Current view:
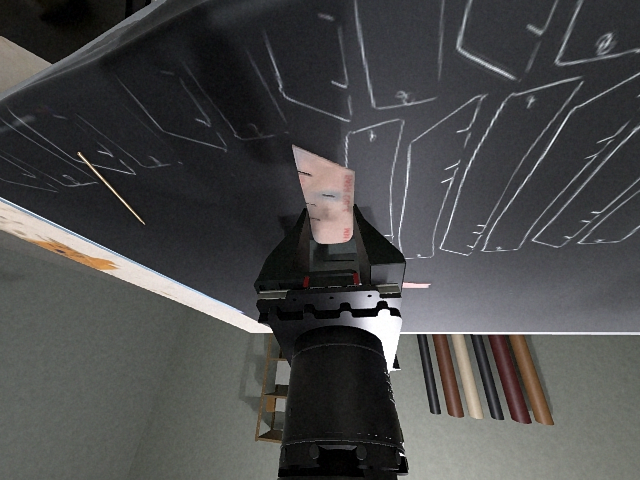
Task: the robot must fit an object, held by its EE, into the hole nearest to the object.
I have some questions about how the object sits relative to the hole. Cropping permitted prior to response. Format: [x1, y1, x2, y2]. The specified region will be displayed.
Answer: [240, 130, 470, 360]
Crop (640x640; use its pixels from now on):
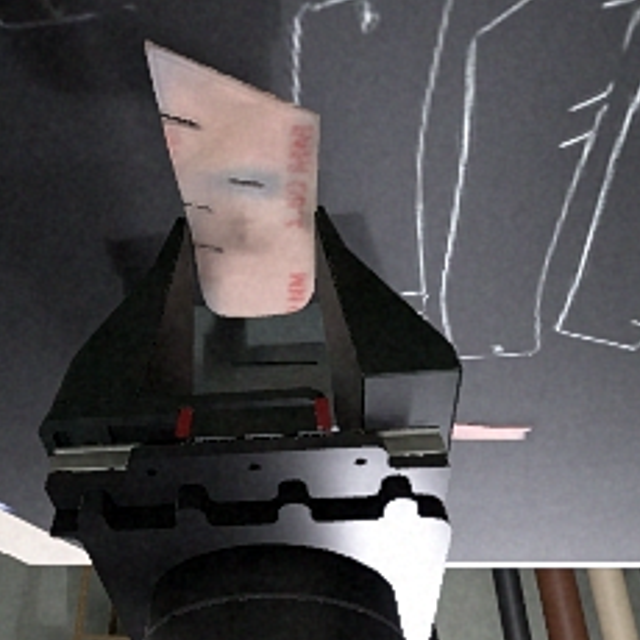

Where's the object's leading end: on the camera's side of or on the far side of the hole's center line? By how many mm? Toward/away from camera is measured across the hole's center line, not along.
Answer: Camera's side, 15 mm

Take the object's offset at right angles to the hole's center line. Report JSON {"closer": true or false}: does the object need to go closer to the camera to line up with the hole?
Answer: {"closer": false}

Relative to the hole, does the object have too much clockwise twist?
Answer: No.

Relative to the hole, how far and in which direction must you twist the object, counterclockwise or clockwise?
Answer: Twist it 4° clockwise.

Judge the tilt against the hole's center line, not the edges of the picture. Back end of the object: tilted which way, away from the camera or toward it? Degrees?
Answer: Away from the camera, 5°

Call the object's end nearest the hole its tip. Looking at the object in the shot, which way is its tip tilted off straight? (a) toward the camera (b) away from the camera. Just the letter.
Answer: a
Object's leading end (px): (263, 314)
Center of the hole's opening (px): (273, 363)
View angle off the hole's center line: 30°
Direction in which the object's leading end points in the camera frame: [0.18, 0.63, 0.76]

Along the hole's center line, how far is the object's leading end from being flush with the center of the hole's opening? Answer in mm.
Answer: Can't tell exactly from this far: probably 39 to 68 mm. A closer look would help.
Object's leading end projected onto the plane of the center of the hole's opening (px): (279, 390)
